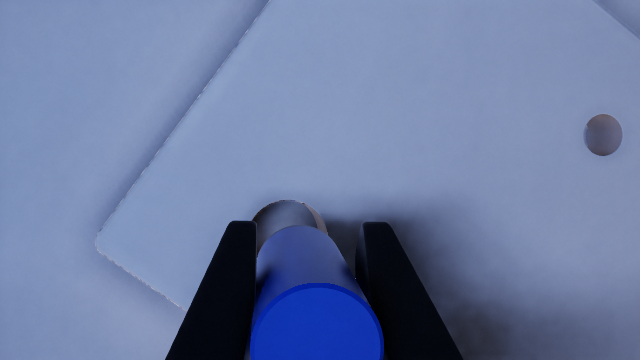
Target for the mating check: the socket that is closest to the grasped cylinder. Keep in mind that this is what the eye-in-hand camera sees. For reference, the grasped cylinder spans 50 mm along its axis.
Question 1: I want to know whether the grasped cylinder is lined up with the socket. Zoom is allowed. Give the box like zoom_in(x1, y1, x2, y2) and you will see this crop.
zoom_in(210, 150, 420, 360)
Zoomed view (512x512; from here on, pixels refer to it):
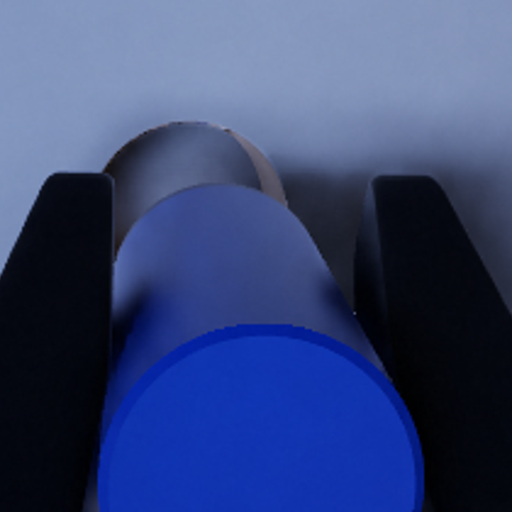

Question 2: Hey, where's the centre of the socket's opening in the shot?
[188, 221]

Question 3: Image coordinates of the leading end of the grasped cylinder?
[217, 286]

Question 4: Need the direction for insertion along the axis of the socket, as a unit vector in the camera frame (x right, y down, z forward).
[-0.15, -0.03, 0.99]

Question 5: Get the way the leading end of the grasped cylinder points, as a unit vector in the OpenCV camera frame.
[-0.07, -0.08, 0.99]

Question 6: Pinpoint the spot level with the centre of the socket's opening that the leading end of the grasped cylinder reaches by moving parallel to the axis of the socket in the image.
[196, 260]

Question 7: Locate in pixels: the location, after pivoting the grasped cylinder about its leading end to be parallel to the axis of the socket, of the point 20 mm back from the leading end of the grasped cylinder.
[255, 331]

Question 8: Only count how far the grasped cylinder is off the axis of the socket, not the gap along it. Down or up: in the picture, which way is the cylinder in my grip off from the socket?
down

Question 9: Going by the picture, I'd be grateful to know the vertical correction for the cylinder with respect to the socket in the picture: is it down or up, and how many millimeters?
Up, 3.3 mm

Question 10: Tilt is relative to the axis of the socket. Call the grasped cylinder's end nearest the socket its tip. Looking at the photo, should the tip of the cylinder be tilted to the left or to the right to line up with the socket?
To the left.

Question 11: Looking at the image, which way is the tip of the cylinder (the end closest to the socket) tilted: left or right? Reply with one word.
right

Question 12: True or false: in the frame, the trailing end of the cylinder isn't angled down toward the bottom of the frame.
False

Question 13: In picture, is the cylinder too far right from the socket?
Yes

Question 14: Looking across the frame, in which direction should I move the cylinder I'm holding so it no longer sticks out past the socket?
To the left.
